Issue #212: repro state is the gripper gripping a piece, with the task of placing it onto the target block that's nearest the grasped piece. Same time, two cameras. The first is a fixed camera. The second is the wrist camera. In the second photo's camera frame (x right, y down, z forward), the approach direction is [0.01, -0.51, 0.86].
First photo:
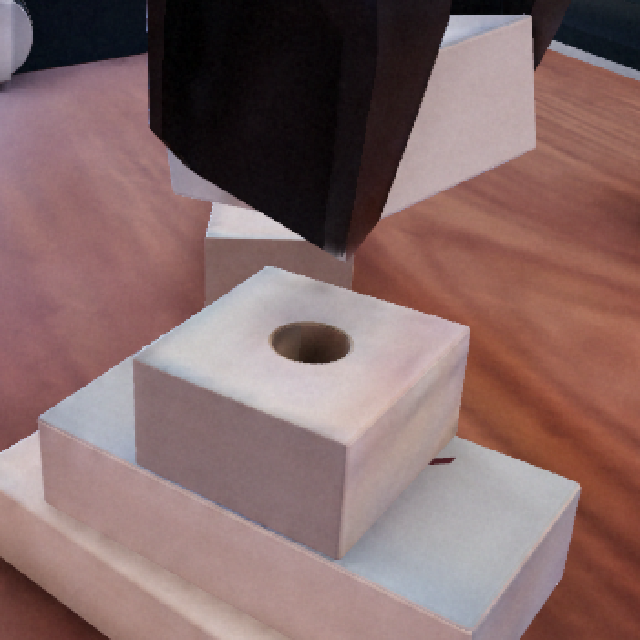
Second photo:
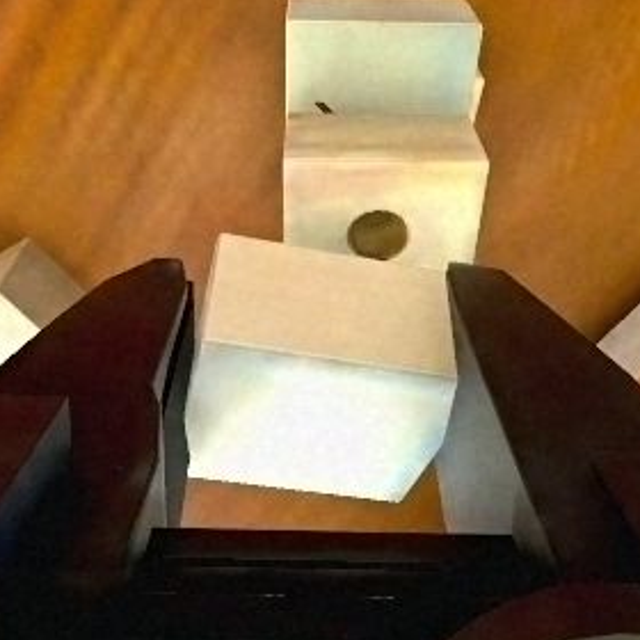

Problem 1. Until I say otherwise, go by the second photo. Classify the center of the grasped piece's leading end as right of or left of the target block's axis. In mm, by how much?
Left, 10.0 mm

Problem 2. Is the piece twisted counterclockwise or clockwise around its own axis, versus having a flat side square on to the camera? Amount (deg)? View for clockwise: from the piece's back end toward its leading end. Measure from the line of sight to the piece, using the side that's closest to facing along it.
Clockwise, 14°

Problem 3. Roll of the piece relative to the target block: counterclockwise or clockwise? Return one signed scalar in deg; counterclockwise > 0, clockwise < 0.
-13

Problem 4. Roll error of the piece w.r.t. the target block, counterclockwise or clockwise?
Clockwise

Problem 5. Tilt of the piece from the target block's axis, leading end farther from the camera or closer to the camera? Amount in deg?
Closer, 10°
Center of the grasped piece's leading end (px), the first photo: (348, 172)
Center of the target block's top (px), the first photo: (302, 341)
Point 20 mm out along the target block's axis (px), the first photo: (311, 187)
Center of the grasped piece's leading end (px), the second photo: (316, 325)
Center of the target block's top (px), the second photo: (380, 240)
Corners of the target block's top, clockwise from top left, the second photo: (281, 158), (491, 160), (466, 312), (283, 310)
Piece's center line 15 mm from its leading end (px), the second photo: (315, 430)
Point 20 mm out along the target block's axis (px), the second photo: (393, 331)
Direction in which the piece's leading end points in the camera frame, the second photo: [0.01, -0.65, 0.76]
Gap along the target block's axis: 18.2 mm
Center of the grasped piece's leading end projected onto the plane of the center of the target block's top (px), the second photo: (316, 243)
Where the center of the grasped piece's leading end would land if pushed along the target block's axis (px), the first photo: (338, 306)
